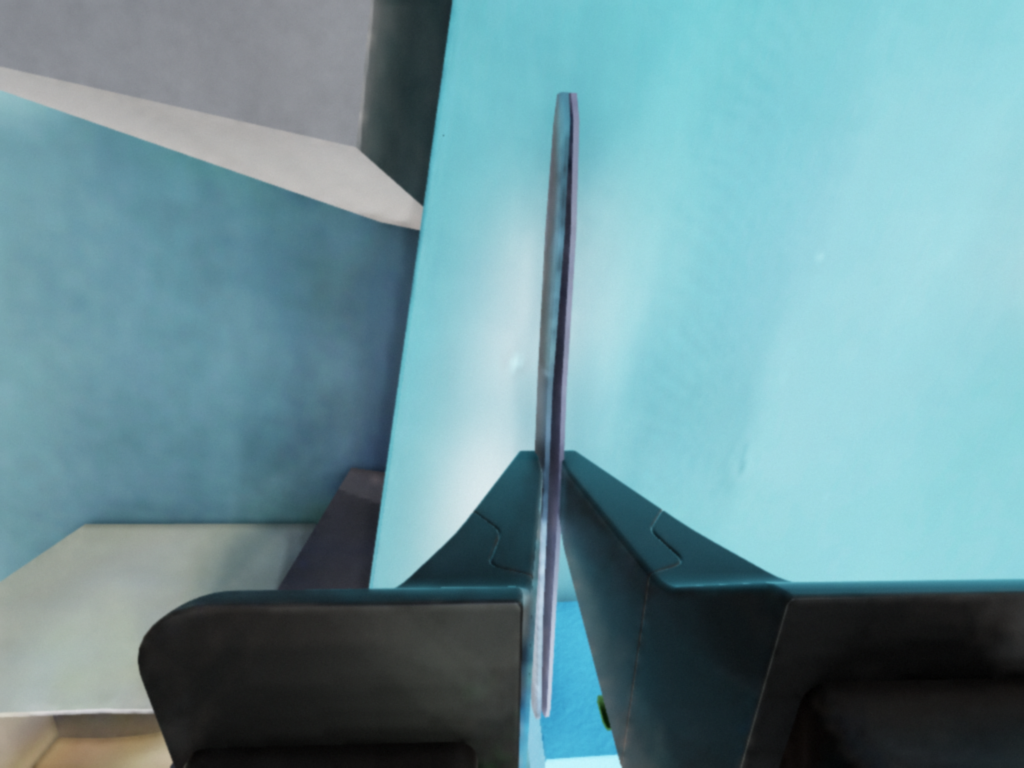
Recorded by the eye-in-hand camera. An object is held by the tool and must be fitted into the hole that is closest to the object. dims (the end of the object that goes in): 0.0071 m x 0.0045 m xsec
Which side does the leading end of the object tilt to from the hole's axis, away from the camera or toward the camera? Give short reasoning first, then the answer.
If it were straight, the object would be seen about 39° from end-on
It's seen about 35° from end-on
Its back end leans 39 - 35 = 4° toward the camera, so its leading end points away from the camera
Final answer: Away
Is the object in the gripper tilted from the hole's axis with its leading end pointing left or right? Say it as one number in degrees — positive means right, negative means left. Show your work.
Leading end at (539, 709)
50 mm back along its center line: (545, 568)
If it were straight, that would be at (544, 559)
The difference has a component of 2.4 px right
At about 3.97 px/mm, that's 2.4 / 3.97 = 0.6 mm
Its back end leans asin(0.6 / 50) = 1° that way, so its leading end points left
Final answer: -1
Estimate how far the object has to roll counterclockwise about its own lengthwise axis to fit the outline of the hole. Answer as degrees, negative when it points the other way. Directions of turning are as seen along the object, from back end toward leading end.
-9
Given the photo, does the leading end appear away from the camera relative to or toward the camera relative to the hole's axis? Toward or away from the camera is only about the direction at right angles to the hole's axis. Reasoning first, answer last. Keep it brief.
Leading end at (539, 709), hole at (613, 711)
Gap along the axis ≈ 6.2 mm
Pushed straight in, it lands at (539, 726)
Its miss has a component of 28.5 px toward the camera
Scale that way ≈ 3.25 px/mm
Offset = 28.5 / 3.25 = 8.8 mm
Final answer: Toward
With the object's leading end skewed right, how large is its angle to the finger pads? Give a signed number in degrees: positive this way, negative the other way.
0
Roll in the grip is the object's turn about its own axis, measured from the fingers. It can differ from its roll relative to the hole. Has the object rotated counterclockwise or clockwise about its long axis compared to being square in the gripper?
Counterclockwise
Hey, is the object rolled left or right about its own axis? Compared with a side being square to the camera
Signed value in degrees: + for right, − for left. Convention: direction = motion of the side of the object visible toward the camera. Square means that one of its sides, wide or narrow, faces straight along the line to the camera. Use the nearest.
19
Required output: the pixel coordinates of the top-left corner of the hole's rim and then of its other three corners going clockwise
(597, 697), (619, 696), (629, 726), (605, 728)
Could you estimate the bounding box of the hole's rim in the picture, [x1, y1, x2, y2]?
[597, 696, 629, 728]
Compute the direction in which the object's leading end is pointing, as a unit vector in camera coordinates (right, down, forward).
[-0.01, 0.94, 0.33]
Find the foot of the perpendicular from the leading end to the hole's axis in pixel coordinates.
(614, 695)
